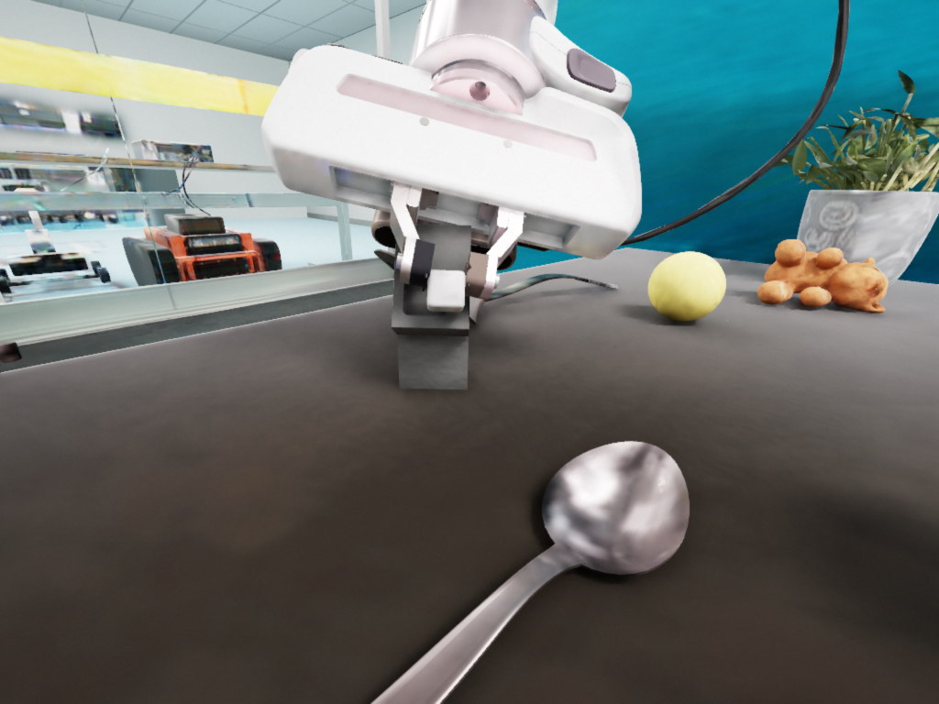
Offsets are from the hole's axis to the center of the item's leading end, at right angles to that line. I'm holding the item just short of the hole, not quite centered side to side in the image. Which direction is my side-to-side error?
Rightward.
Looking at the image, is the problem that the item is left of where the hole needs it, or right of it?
It's right of it.
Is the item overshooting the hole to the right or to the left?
right
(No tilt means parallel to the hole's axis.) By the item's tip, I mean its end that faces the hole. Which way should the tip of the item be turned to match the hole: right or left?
Right
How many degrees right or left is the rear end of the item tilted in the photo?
3° right.
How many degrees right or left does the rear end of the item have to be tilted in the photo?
3° left.
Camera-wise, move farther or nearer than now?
Farther
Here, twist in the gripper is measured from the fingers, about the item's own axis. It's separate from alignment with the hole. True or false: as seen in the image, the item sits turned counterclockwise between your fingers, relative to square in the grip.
True
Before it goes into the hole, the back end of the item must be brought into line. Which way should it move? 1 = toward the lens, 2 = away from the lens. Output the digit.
2
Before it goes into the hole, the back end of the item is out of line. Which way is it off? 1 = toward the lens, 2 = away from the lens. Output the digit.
1
